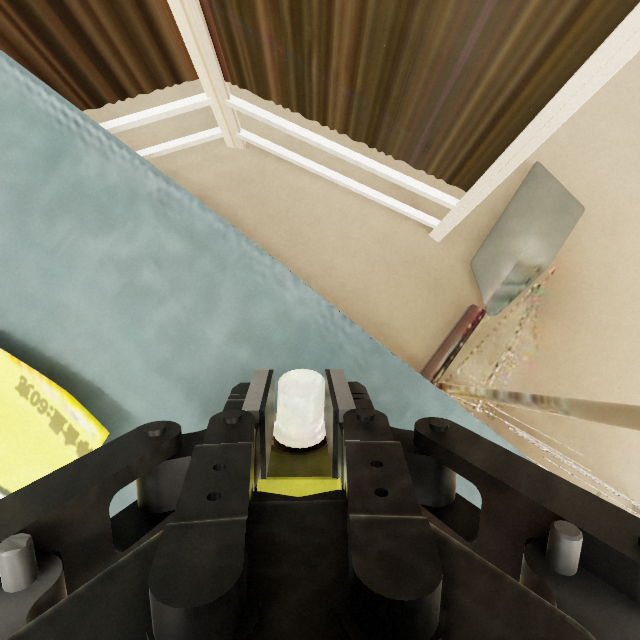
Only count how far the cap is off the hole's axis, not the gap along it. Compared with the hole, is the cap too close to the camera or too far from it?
Too close
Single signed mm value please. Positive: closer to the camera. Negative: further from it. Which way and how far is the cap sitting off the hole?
3
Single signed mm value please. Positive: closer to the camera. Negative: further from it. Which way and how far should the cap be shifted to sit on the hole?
-3
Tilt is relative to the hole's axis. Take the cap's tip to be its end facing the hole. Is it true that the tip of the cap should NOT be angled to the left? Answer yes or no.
yes
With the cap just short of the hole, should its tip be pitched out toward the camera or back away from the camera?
Out toward the camera
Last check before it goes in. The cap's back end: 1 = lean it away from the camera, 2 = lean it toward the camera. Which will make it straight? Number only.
1
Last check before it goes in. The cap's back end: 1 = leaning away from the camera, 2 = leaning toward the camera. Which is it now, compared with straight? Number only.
2
